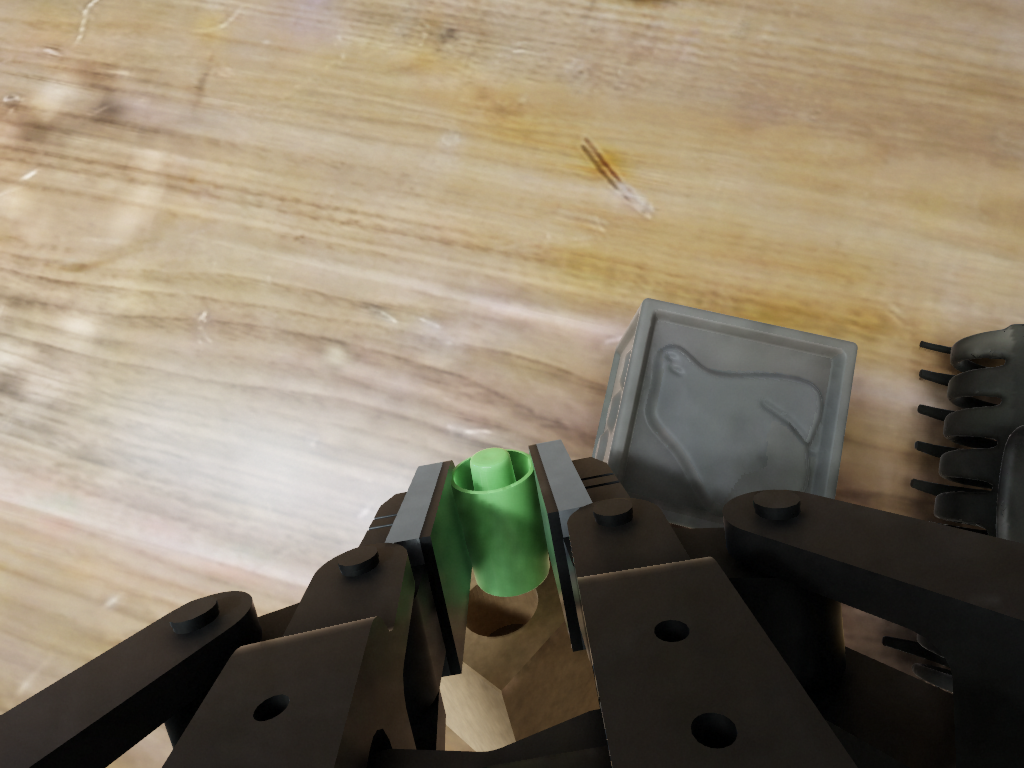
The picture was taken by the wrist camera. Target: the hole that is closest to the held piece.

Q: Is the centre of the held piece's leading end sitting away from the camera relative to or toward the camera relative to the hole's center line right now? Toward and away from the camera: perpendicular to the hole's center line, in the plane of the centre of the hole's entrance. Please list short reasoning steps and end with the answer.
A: Leading end at (512, 570), hole at (499, 603)
Gap along the axis ≈ 12.0 mm
Pushed straight in, it lands at (523, 612)
Its miss has a component of 15.3 px toward the camera
Scale that way ≈ 3.49 px/mm
Offset = 15.3 / 3.49 = 4.4 mm
So: Toward
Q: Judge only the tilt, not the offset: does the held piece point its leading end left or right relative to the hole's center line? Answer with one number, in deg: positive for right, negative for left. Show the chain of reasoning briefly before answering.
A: Leading end at (512, 570)
20 mm back along its center line: (495, 487)
If it were straight, that would be at (493, 492)
The difference has a component of 3.8 px right
At about 5.18 px/mm, that's 3.8 / 5.18 = 0.7 mm
Its tail end leans asin(0.7 / 20) = 2° that way, so its leading end points left
So: -2
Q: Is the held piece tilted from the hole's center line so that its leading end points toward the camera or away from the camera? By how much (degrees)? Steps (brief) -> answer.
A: Leading end at (512, 570)
20 mm back along its center line: (495, 487)
If it were straight, that would be at (493, 492)
The difference has a component of 4.1 px away from the camera
At about 2.95 px/mm, that's 4.1 / 2.95 = 1.4 mm
Its tail end leans asin(1.4 / 20) = 4° that way, so its leading end points toward the camera
So: Toward, 4°
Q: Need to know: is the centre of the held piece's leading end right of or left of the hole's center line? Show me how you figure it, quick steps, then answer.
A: Leading end at (512, 570), hole at (499, 603)
Gap along the axis ≈ 12.0 mm
Pushed straight in, it lands at (523, 612)
Its miss has a component of 20.7 px right
Scale that way ≈ 4.59 px/mm
Offset = 20.7 / 4.59 = 4.5 mm
So: Right
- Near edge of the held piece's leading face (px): (520, 595)
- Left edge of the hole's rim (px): (461, 615)
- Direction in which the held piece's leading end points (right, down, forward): [0.17, 0.92, 0.34]
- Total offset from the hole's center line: 6.3 mm
